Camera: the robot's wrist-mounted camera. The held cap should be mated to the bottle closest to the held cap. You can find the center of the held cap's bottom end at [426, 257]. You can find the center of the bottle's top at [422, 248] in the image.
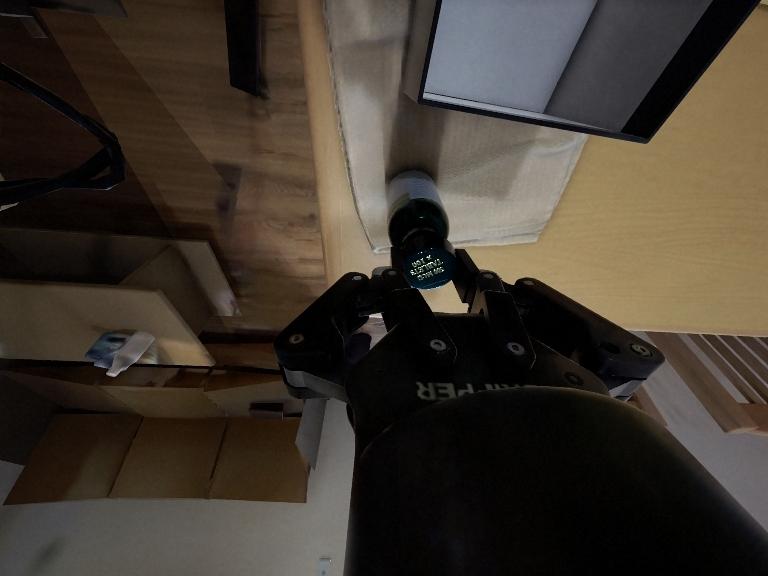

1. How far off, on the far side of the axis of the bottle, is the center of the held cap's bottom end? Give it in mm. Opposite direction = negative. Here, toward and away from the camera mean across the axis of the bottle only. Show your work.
Leading end at [426, 257], bottle at [422, 248]
Gap along the axis ≈ 7.2 mm
Pushed straight on, it lands at [425, 251]
Its miss has a component of 3.8 px further from the camera
Scale that way ≈ 1.13 px/mm
Offset = 3.8 / 1.13 = 3.4 mm
So: 3.4
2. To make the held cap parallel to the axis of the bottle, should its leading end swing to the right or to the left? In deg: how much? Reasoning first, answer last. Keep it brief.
Leading end at [426, 257]
10 mm back along its center line: [427, 267]
If it were straight, that would be at [428, 266]
The difference has a component of 0.9 px to the left
At about 1.49 px/mm, that's 0.9 / 1.49 = 0.6 mm
Its tail end leans asin(0.6 / 10) = 3° that way, so its leading end points to the right
So: left, 3°
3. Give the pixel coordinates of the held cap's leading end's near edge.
[421, 235]
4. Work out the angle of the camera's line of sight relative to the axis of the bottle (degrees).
34°
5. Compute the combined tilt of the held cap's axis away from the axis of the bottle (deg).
6°
